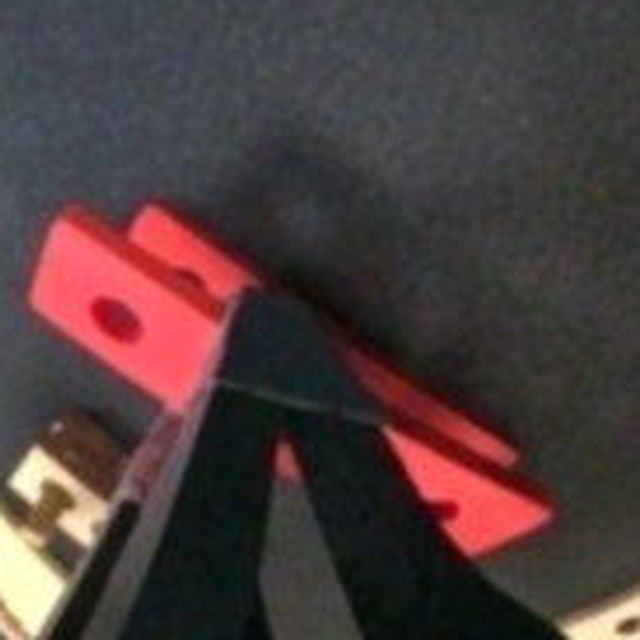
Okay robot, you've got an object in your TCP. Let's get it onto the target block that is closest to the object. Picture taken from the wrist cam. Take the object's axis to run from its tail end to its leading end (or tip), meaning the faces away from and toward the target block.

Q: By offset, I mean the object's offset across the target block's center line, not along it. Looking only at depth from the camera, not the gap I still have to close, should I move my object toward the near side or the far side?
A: Toward the far side.
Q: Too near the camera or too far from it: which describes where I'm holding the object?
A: Too near the camera.
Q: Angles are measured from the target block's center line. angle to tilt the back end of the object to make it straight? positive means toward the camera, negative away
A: +13°
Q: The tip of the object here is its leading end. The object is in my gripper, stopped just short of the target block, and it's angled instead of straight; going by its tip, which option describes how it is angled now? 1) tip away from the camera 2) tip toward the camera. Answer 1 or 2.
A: 2
